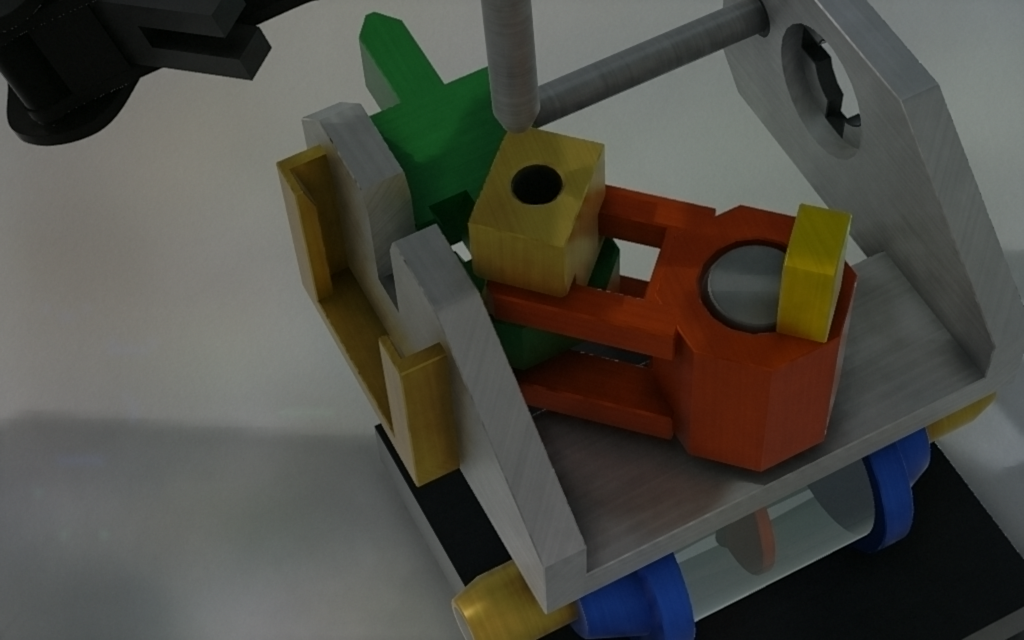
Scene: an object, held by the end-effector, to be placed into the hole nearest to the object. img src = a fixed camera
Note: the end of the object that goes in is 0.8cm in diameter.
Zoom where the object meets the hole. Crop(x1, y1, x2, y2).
crop(410, 10, 650, 250)
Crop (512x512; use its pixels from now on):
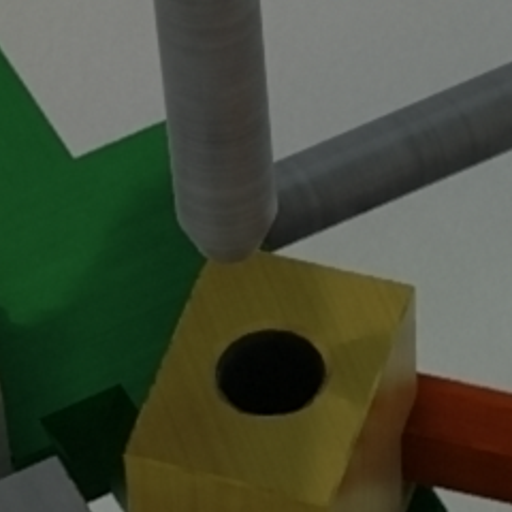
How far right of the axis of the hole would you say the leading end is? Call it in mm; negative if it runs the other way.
-3
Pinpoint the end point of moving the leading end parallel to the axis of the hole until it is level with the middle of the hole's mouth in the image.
(235, 354)
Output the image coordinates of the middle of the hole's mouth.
(269, 369)
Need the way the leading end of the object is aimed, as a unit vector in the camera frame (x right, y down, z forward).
[0.06, 0.56, 0.82]
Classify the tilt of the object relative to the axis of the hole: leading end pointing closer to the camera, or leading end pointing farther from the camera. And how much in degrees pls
closer, 1°
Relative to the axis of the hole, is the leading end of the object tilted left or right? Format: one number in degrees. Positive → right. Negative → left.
2
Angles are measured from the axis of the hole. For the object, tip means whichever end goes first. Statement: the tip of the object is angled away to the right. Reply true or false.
true
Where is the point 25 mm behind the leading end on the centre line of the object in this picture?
(209, 26)
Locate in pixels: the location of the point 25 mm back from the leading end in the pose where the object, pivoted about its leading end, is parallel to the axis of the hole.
(219, 29)
